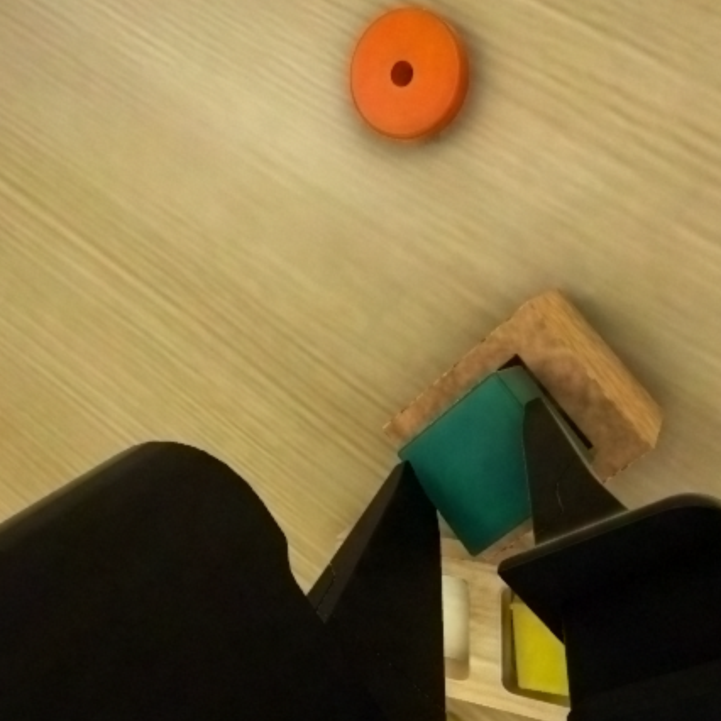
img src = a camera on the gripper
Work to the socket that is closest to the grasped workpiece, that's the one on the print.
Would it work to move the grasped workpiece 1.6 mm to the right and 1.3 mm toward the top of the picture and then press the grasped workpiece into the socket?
No. That move goes the wrong way. Swing the grasped workpiece's tail end 7° toward the bottom of the picture, pivoting on its leading end. Shift the grasped workpiece 1.6 mm to the left and 1.3 mm toward the top of the picture. Then slide it straight in.

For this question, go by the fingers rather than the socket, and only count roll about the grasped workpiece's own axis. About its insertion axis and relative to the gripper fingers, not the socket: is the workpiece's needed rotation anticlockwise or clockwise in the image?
clockwise
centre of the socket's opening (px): [507, 439]
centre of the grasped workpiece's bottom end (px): [510, 448]
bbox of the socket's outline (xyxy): [424, 351, 599, 522]
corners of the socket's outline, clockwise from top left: [424, 428], [515, 351], [599, 452], [499, 522]
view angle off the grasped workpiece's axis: 19°
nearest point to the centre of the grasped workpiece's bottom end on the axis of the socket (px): [504, 442]
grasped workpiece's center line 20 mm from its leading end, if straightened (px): [487, 472]
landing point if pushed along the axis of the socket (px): [513, 445]
